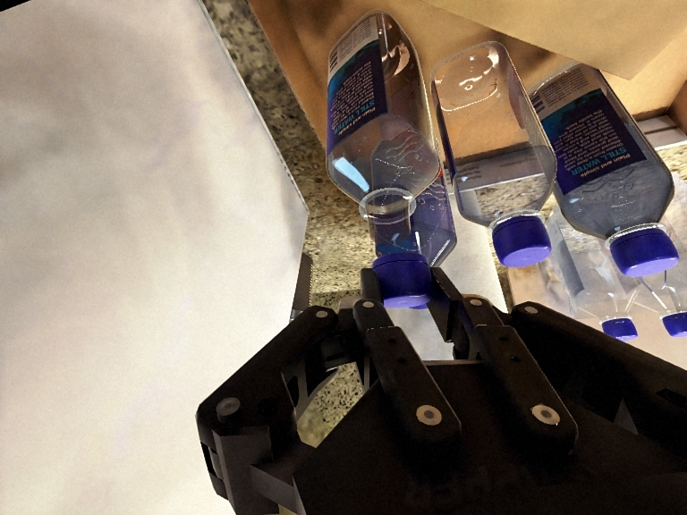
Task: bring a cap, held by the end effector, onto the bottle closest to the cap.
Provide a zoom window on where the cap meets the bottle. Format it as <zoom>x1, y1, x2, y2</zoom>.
<zoom>320, 200, 470, 350</zoom>
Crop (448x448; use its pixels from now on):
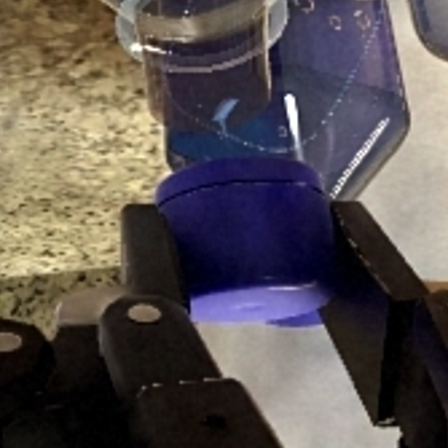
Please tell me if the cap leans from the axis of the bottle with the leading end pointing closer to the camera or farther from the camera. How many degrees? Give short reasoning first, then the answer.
If it were straight, the cap would be seen about 62° from end-on
It's seen about 70° from end-on
Its rear end leans 70 - 62 = 8° farther from the camera, so its leading end points closer to the camera
Answer: closer, 8°
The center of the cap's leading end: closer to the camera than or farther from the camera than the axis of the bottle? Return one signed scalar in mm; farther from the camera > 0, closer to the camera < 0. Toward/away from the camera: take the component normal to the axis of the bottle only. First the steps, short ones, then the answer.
Leading end at (236,185), bottle at (208,101)
Gap along the axis ≈ 18.1 mm
Pushed straight on, it lands at (227,99)
Its miss has a component of 0.7 px closer to the camera
Scale that way ≈ 2.92 px/mm
Offset = 0.7 / 2.92 = 0.2 mm
Answer: -0.2
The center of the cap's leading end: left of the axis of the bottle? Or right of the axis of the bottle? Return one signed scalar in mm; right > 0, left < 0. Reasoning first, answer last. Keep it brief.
Leading end at (236,185), bottle at (208,101)
Gap along the axis ≈ 18.1 mm
Pushed straight on, it lands at (227,99)
Its miss has a component of 18.2 px right
Scale that way ≈ 5.46 px/mm
Offset = 18.2 / 5.46 = 3.3 mm
Answer: 3.3
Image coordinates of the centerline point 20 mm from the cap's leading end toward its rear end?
(247,296)
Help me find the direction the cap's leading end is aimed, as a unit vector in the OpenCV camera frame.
[-0.03, -0.93, 0.36]
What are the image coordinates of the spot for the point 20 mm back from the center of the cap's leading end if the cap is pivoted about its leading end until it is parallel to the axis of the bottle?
(247,291)
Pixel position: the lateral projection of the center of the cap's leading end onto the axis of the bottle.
(217,187)
